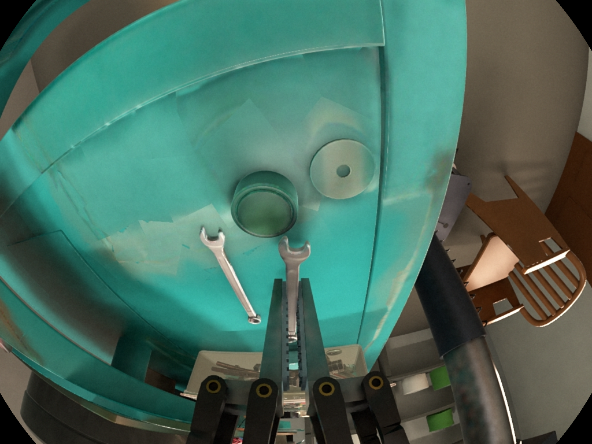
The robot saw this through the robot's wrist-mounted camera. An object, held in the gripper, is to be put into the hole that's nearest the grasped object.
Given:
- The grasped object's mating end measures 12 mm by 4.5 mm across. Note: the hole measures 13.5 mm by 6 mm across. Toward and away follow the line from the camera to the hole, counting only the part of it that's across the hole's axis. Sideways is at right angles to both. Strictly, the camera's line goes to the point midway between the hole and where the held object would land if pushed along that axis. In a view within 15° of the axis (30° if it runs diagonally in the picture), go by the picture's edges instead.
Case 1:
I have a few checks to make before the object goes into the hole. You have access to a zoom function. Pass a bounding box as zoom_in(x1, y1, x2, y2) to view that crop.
zoom_in(230, 280, 330, 380)
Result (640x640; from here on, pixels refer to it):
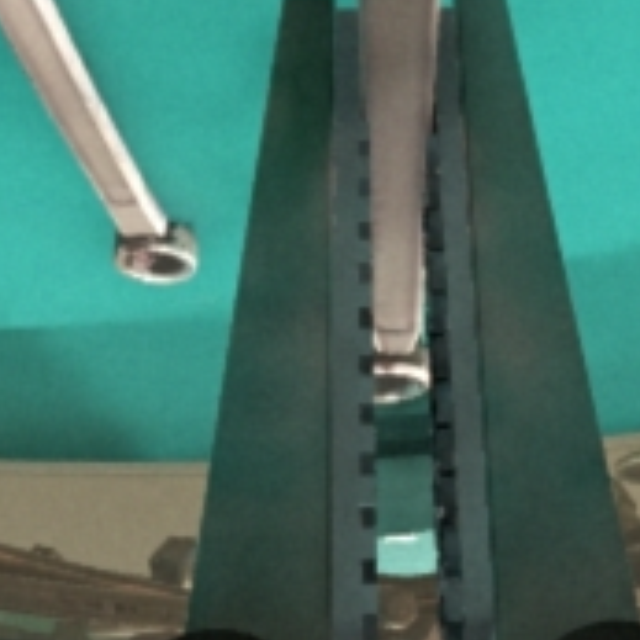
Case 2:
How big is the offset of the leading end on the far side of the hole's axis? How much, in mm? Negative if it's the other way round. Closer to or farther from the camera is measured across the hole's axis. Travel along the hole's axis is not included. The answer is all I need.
2.6
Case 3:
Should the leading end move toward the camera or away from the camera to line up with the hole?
toward
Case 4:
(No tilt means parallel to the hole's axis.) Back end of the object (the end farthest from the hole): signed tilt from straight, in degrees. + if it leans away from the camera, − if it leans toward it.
-3.8°
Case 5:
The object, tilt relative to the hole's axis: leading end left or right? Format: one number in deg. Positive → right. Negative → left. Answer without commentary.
-6.9
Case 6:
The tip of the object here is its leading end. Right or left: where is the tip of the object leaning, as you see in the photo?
left
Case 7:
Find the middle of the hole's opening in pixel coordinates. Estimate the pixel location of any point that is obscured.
[390, 436]
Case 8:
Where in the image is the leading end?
[379, 385]
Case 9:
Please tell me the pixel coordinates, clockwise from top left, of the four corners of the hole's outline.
[337, 418], [441, 411], [443, 454], [337, 460]
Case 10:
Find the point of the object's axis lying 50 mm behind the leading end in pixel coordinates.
[377, 209]
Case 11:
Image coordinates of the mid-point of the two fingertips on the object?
[395, 98]
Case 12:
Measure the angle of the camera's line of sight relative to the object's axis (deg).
20.0 deg
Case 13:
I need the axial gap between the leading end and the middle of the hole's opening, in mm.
11.4 mm
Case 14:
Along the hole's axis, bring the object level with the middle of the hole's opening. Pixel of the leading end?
[391, 416]
